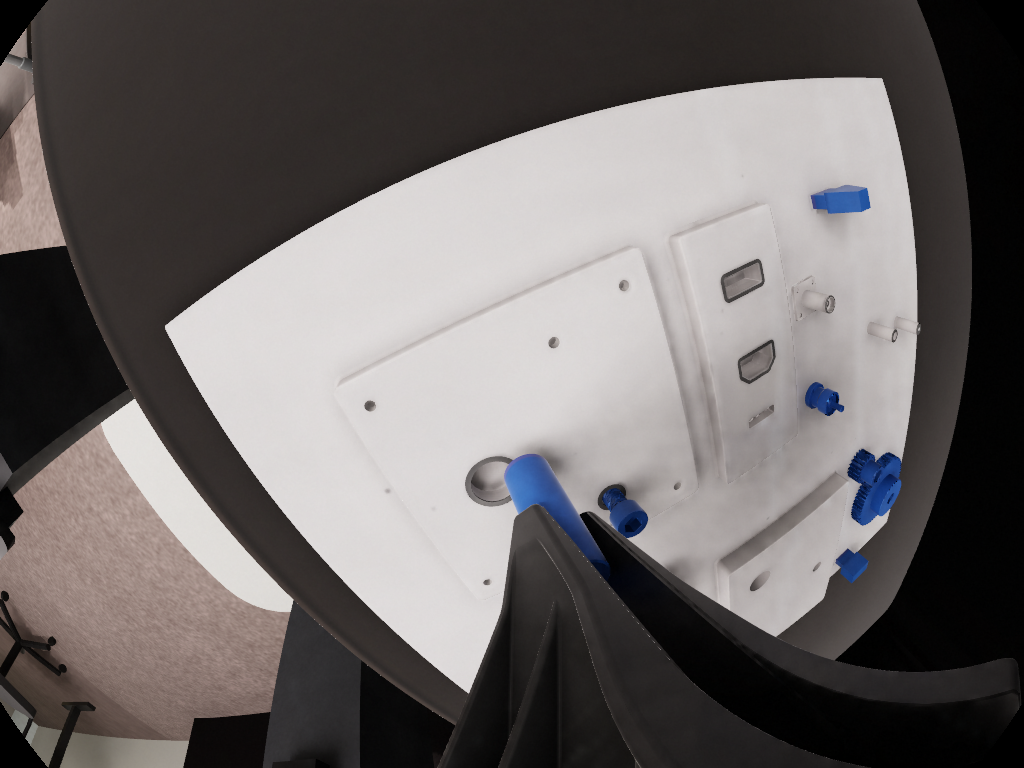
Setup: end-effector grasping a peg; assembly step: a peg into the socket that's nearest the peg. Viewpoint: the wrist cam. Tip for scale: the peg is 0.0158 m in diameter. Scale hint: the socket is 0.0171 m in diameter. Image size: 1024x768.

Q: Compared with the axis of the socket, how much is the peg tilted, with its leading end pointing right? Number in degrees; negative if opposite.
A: -1
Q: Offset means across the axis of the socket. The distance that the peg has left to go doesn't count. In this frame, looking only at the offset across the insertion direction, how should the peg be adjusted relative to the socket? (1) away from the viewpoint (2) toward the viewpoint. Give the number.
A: 1
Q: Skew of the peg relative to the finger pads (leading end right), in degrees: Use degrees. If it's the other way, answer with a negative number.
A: 0
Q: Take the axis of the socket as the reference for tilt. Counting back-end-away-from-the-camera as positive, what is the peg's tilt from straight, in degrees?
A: 5 degrees
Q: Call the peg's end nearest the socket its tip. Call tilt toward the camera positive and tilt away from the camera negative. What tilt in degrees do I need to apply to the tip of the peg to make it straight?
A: -5°
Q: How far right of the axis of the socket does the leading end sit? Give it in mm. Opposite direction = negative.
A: 11.3
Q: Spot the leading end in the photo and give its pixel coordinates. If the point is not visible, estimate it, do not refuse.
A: (526, 472)
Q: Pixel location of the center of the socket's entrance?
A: (494, 482)
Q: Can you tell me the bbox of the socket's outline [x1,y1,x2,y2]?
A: [470, 461, 518, 502]
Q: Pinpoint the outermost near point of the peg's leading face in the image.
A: (520, 455)
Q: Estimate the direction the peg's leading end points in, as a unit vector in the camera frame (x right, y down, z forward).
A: [-0.25, -0.39, 0.88]
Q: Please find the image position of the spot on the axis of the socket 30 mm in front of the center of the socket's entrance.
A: (513, 535)
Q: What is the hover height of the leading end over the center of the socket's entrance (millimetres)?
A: 7.1 mm
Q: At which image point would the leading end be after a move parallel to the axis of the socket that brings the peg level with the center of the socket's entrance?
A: (521, 462)
